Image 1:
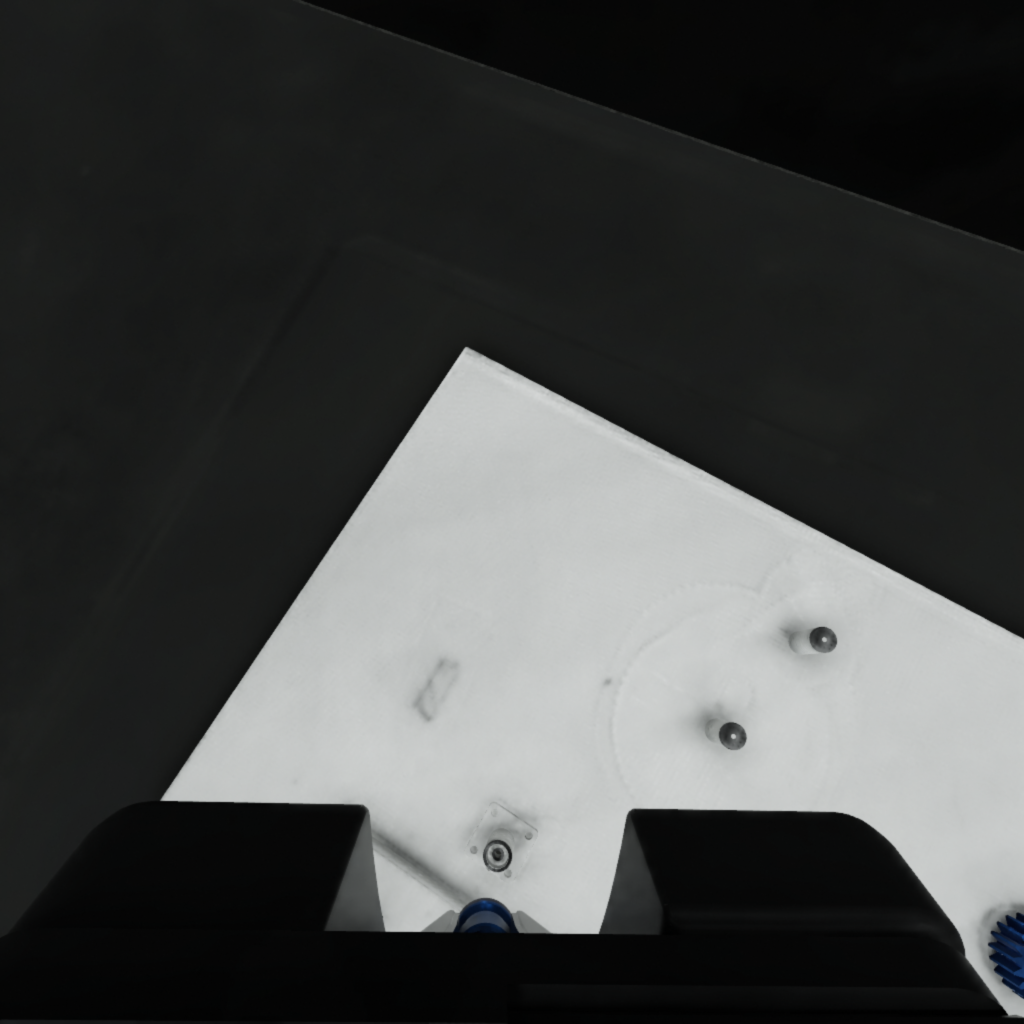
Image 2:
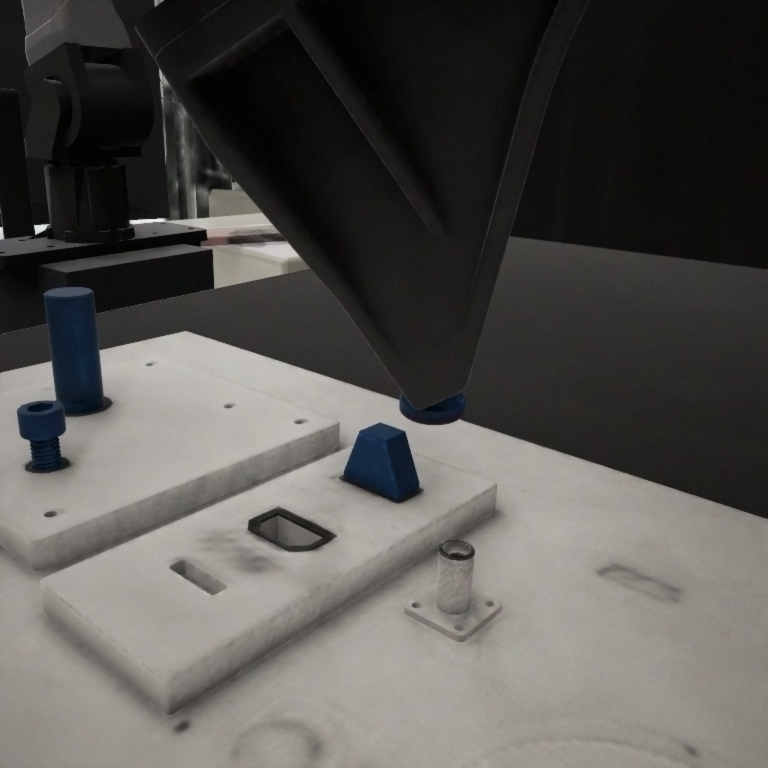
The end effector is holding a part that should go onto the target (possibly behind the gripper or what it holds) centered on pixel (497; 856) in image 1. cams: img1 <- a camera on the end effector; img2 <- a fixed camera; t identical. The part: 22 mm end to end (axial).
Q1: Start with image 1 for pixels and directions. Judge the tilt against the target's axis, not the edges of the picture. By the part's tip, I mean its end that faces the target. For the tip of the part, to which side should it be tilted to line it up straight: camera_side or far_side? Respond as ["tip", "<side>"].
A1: ["tip", "camera_side"]
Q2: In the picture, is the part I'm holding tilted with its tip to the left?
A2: Yes
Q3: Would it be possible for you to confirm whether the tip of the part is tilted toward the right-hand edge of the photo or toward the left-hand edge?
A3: It is tilted toward the left-hand edge.
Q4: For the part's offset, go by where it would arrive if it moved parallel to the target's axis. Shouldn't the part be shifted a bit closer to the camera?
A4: Yes
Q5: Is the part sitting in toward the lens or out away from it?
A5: out
